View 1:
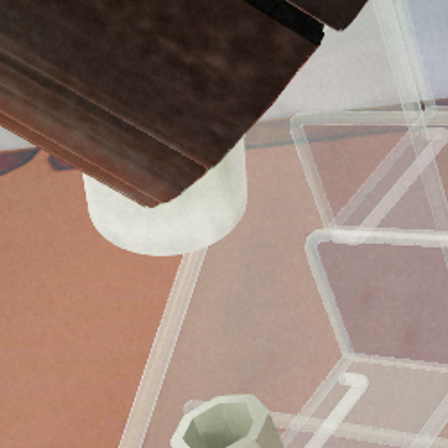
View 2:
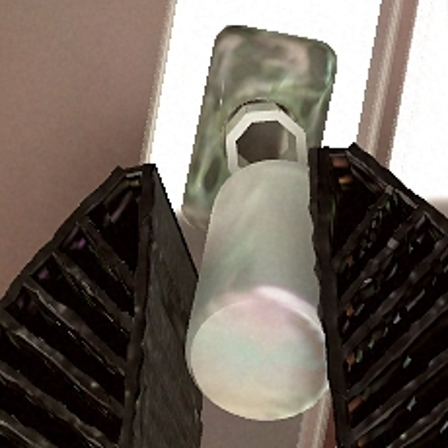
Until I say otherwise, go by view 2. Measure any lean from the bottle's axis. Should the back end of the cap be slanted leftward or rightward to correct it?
It should be slanted rightward.

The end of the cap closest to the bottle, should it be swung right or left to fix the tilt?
It should be swung left.

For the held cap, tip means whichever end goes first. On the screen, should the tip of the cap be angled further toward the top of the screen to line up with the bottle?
No

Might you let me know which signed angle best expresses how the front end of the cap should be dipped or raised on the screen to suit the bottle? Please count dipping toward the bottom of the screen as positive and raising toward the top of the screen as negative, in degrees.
+21°

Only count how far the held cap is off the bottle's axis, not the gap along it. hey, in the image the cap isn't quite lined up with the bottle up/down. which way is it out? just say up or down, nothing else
down

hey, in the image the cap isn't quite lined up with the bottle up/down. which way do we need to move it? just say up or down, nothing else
up
